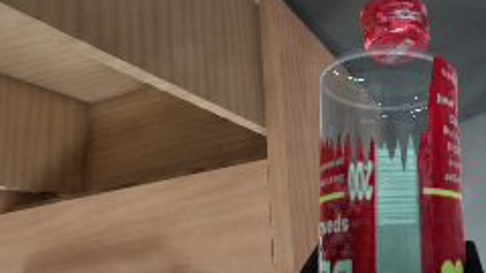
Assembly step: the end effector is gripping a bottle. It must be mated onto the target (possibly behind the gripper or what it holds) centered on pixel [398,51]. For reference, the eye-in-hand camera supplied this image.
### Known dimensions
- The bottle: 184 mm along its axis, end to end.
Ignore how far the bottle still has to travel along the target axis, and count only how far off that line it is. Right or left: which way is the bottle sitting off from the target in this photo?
left
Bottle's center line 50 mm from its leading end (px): (391, 197)
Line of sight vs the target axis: 60°
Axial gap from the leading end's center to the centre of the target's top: 11.1 mm
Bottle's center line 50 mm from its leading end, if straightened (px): (405, 195)
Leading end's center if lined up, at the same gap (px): (402, 75)
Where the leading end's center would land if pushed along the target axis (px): (385, 50)
